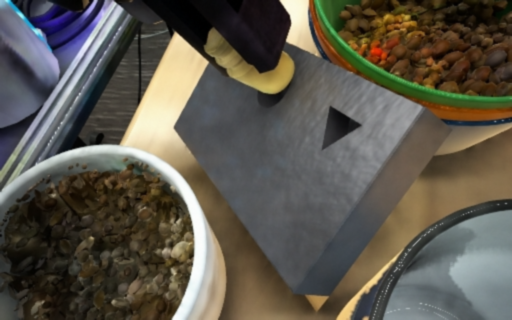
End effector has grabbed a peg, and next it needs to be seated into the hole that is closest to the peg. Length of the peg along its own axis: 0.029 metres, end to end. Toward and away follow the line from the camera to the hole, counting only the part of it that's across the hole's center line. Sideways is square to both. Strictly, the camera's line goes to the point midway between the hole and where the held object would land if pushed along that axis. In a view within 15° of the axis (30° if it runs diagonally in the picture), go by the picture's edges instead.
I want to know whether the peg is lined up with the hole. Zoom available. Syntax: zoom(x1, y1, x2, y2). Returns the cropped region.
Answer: zoom(190, 0, 380, 190)
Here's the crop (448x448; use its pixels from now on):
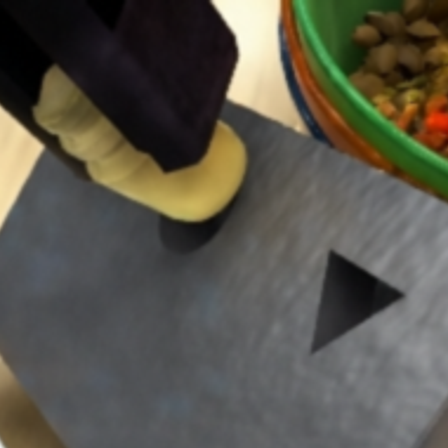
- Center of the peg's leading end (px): (214, 179)
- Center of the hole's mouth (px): (198, 200)
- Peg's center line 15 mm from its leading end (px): (137, 136)
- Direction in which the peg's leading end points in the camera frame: [0.72, 0.23, 0.65]
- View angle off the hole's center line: 53°
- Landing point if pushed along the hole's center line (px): (225, 186)

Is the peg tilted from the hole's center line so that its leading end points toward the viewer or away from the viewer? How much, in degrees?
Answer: 2° away

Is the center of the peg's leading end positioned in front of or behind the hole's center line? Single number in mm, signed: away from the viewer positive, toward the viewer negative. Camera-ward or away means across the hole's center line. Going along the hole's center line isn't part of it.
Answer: -4.0

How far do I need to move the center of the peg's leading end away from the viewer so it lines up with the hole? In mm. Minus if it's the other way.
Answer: 4.0

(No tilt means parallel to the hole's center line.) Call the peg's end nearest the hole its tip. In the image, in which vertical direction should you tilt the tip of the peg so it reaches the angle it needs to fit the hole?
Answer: Down
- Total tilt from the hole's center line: 3°
